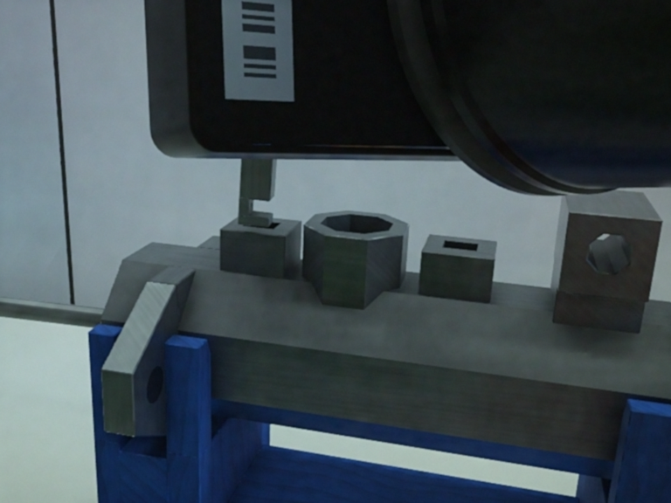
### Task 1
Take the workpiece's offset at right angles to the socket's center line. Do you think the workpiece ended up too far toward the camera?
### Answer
Yes

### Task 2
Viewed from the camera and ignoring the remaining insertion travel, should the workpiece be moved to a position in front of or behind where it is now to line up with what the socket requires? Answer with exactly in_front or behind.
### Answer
behind

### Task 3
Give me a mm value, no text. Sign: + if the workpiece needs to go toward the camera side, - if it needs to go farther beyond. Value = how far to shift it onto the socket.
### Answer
-9

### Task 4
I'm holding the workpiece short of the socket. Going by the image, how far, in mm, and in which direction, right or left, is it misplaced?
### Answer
2 mm, left

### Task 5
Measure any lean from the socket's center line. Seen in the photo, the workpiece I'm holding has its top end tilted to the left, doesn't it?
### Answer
No
